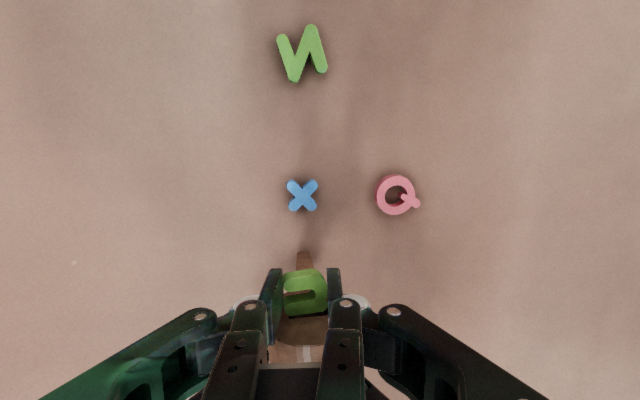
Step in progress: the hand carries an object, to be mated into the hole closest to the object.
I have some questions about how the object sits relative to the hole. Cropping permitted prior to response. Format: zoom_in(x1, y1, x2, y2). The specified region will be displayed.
zoom_in(240, 240, 340, 340)
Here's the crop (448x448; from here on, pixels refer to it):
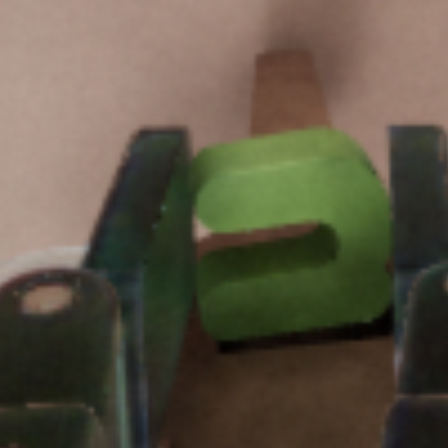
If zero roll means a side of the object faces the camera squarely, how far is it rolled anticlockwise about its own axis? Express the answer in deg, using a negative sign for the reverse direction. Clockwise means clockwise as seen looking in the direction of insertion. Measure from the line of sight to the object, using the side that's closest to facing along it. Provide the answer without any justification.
8
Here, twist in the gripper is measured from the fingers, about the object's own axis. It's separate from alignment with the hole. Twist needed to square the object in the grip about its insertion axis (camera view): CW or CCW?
CW
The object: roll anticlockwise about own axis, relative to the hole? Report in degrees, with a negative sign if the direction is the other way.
8
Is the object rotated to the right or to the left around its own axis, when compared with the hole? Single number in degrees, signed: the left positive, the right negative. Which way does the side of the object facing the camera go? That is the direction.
-8
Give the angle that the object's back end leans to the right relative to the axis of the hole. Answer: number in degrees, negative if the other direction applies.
-2
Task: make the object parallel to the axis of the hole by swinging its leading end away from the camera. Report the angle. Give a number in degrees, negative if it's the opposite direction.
1
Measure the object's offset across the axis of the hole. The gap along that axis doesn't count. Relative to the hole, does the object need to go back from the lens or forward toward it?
Back from the lens, 1.7 mm.
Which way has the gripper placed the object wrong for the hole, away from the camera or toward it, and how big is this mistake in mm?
Toward the camera, 1.7 mm.
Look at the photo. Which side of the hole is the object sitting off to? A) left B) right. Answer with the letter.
A
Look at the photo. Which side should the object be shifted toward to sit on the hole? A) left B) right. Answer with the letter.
B
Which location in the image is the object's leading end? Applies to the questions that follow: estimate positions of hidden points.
(299, 314)
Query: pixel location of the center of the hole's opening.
(312, 321)
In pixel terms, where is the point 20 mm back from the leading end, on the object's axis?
(287, 171)
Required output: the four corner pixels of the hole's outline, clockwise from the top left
(213, 309), (405, 291), (415, 334), (213, 354)
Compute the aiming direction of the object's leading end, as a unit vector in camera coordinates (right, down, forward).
[0.07, 0.97, 0.23]
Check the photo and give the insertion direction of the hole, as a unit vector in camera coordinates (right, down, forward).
[0.04, 0.97, 0.25]
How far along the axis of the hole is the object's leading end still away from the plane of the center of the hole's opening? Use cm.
0.24 cm
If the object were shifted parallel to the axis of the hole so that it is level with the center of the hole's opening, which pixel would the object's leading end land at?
(300, 331)
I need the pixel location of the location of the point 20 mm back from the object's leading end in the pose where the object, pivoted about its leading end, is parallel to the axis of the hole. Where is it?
(292, 173)
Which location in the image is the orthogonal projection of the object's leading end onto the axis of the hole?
(311, 305)
